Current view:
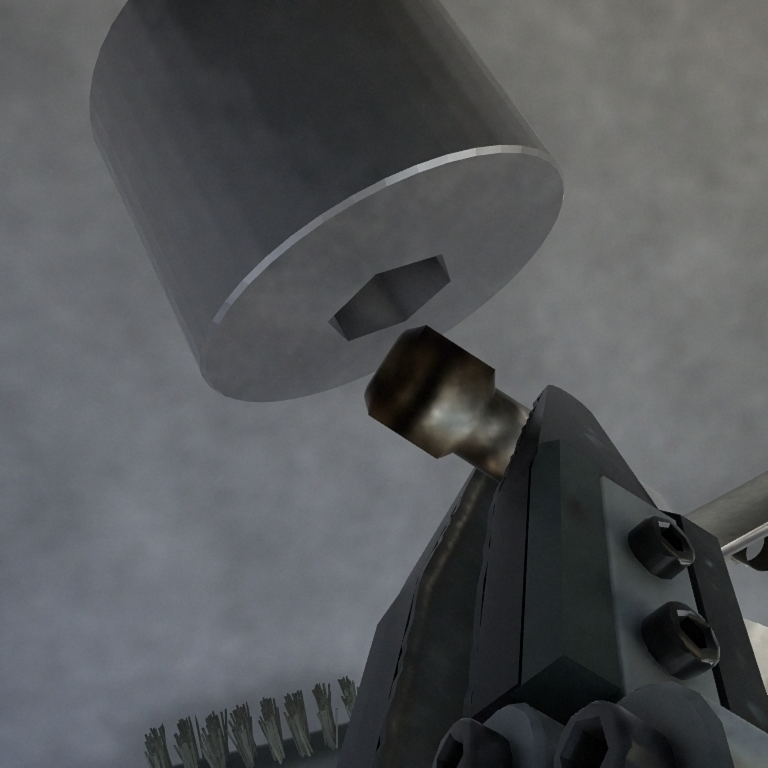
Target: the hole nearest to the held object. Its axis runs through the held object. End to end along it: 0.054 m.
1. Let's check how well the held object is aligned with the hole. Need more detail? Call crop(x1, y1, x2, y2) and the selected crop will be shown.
crop(210, 230, 640, 660)
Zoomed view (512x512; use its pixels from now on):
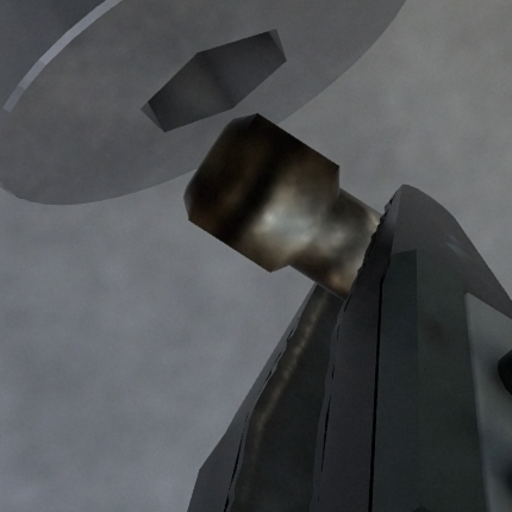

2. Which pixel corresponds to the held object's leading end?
[205, 156]

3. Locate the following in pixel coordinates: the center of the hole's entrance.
[216, 83]

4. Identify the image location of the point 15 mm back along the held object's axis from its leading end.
[303, 219]

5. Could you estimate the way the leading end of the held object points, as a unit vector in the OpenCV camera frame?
[-0.84, -0.54, -0.03]

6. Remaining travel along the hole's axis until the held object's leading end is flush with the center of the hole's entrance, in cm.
0.75 cm

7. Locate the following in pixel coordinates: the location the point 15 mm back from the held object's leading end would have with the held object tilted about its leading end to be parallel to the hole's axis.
[262, 258]

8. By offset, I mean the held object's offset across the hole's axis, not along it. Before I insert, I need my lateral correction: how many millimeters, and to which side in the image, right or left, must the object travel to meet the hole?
5.9 mm, right

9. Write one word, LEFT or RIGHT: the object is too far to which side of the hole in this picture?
LEFT

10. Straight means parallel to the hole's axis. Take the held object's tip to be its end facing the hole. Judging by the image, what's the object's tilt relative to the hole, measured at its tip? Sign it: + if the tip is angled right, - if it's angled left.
-27°

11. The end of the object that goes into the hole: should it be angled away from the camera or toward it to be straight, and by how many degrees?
Away from the camera, 19°

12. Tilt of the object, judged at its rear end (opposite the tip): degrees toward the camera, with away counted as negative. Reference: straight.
-19°

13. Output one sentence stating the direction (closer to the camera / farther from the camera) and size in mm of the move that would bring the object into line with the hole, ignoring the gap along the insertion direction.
Move it 0.7 mm closer to the camera.

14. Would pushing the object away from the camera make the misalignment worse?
Yes

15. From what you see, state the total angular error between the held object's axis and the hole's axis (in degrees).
33
